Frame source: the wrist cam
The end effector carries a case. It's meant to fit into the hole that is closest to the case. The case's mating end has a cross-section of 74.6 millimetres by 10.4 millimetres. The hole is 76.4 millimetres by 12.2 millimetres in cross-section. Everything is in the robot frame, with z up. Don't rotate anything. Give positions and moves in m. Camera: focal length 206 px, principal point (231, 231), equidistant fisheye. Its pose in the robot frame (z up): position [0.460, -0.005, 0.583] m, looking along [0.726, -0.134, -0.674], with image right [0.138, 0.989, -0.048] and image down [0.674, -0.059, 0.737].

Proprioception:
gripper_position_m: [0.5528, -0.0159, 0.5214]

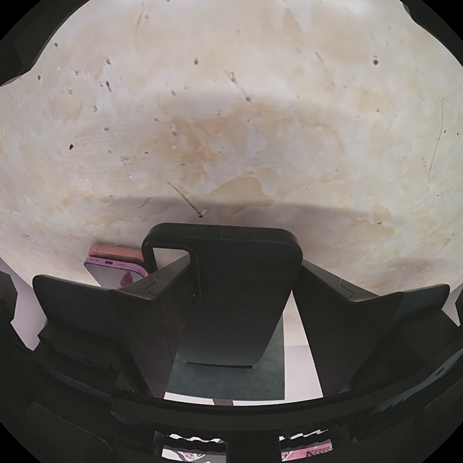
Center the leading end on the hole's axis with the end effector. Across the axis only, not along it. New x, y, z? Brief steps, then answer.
Now at [0.5528, -0.0159, 0.5214]
Move by [0.0000, 0.0002, -0.0005]
x: 0.5528 + 0.0000 = 0.5528
y: -0.0159 + 0.0002 = -0.0157
z: 0.5214 - 0.0005 = 0.5209
=> [0.5528, -0.0157, 0.5209]
